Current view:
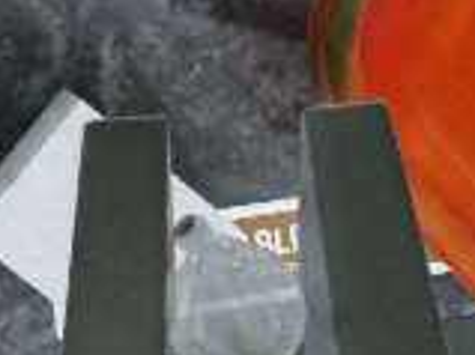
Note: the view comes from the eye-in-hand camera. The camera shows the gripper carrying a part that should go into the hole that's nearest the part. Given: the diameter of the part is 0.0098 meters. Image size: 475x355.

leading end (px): (210, 250)
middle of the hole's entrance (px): (192, 233)
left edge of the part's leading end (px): (191, 251)
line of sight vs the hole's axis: 18.5°
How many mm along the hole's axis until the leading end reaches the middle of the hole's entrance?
Can't tell exactly from this far: roughly 13 to 44 mm. A closer look would help.
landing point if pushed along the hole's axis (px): (192, 234)
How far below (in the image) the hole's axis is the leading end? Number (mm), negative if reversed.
0.2
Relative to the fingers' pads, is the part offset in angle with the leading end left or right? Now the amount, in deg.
0.1° left
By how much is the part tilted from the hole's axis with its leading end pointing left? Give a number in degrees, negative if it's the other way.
-14.1
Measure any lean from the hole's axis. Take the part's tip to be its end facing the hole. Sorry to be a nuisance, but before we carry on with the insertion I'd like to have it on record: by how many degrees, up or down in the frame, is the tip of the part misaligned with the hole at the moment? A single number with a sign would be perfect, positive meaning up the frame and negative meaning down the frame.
-12.0°
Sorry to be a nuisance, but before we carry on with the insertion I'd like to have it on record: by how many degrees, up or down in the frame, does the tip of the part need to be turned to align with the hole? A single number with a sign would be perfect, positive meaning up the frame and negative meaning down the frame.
+12.0°
